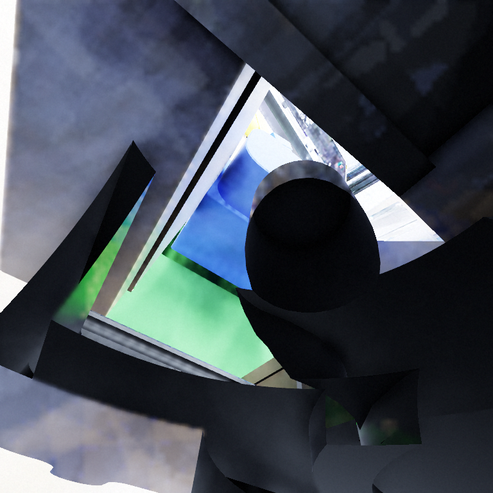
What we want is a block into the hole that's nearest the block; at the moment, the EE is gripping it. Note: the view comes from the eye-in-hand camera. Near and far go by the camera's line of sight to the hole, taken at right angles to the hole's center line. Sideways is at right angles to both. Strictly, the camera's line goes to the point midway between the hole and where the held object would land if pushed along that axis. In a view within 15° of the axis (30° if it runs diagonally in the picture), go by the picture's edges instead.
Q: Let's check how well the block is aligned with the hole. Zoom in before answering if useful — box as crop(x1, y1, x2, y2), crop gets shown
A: crop(110, 110, 350, 350)
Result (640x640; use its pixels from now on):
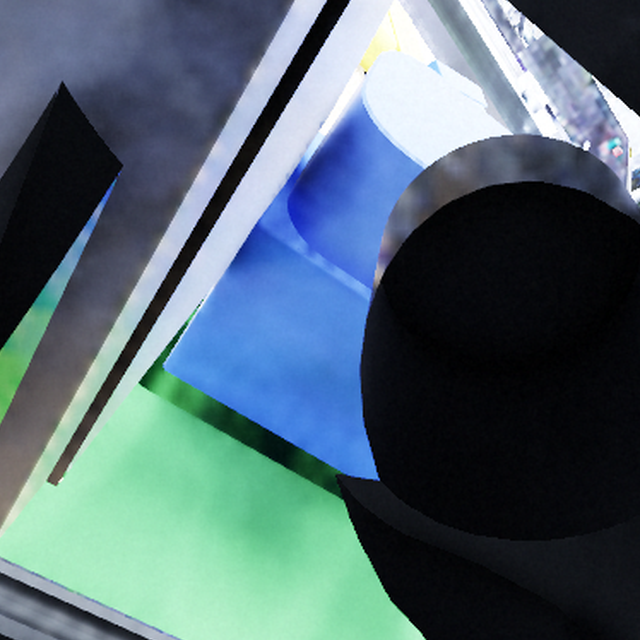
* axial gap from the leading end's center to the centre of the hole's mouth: 2.6 mm
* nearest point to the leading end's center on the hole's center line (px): (328, 400)
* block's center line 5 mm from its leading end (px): (345, 384)
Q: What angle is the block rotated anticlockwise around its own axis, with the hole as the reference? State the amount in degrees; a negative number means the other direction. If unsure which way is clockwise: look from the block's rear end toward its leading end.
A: 0
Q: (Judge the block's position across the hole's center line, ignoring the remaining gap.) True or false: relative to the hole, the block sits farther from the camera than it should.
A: True
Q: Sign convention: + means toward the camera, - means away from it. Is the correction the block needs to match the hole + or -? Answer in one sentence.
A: The correction is +.
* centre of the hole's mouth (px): (321, 406)
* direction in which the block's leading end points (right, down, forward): [-0.55, 0.53, 0.65]
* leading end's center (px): (333, 396)
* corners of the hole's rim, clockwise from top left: (210, 266), (456, 423), (437, 553), (136, 383)
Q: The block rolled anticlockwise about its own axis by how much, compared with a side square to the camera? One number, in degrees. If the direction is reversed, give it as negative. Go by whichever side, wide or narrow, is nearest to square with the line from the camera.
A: 20
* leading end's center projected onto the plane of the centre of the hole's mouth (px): (326, 402)
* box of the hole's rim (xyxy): [136, 266, 456, 553]
